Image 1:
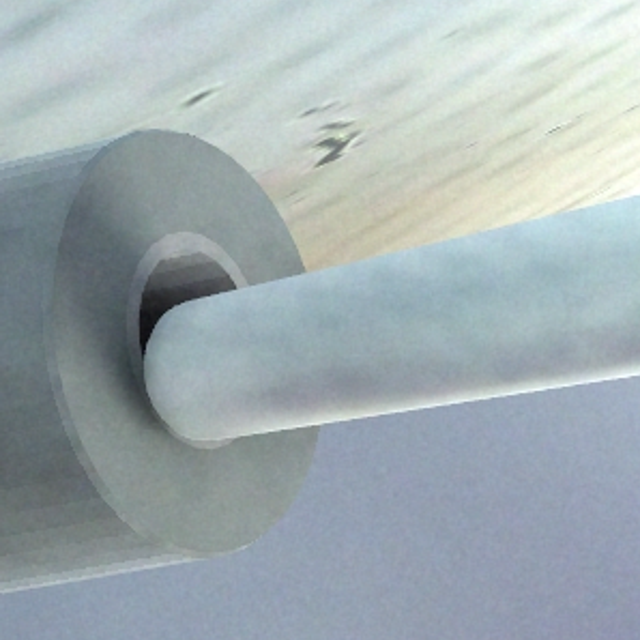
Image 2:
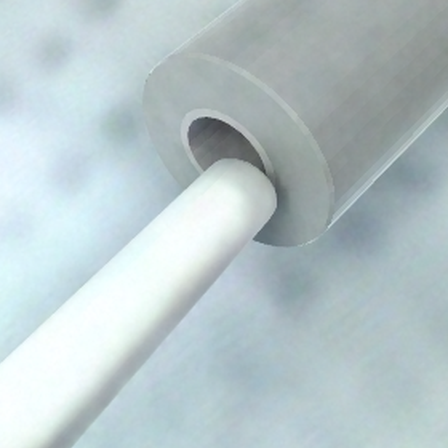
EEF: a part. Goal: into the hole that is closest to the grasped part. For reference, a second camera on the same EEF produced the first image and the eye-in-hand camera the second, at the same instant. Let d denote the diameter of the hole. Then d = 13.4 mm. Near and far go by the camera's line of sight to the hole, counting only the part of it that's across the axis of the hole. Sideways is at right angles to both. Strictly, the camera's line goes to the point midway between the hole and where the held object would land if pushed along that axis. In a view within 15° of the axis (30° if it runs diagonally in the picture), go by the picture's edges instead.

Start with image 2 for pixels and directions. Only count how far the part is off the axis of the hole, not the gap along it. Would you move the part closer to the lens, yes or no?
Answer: No
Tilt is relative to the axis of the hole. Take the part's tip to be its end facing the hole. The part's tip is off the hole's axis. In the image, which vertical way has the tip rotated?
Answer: Up
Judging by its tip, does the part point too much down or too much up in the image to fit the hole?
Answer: up
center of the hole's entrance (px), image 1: [198, 339]
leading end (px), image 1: [182, 373]
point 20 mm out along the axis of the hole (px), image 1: [435, 292]
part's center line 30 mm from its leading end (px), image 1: [539, 306]
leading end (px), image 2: [248, 182]
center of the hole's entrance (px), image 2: [225, 157]
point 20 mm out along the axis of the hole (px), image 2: [121, 249]
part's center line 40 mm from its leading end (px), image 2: [30, 412]
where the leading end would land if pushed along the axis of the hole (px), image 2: [255, 176]
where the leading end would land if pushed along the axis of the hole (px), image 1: [165, 377]
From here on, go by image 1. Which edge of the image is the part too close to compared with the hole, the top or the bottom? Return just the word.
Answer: bottom
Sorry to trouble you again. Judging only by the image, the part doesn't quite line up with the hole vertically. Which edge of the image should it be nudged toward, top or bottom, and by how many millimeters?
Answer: Top, 2 mm
